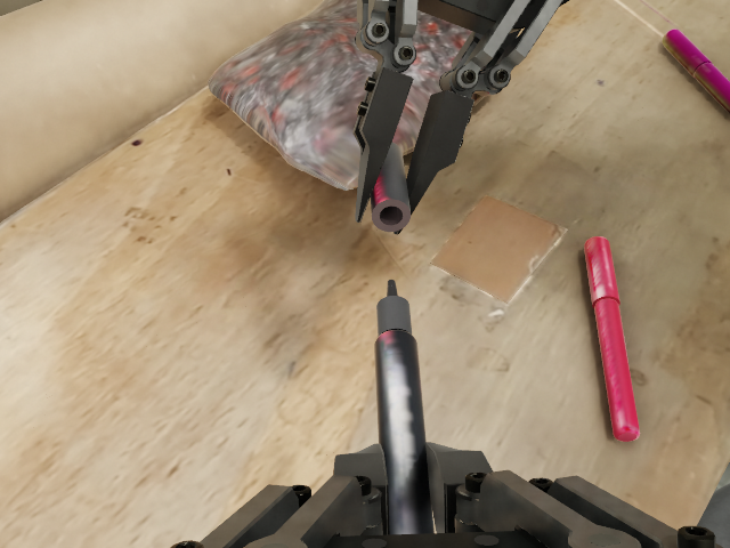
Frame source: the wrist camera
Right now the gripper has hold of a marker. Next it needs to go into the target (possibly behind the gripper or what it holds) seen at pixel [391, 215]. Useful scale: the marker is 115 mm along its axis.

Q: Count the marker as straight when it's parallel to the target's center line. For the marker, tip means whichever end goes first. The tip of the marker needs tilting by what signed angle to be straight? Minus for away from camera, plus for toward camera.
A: -7°
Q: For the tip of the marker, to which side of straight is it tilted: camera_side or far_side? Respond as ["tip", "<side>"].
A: ["tip", "camera_side"]
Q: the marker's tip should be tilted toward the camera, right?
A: no
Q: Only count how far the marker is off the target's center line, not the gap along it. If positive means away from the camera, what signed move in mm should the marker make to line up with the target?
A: -7 mm
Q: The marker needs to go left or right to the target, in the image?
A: Right
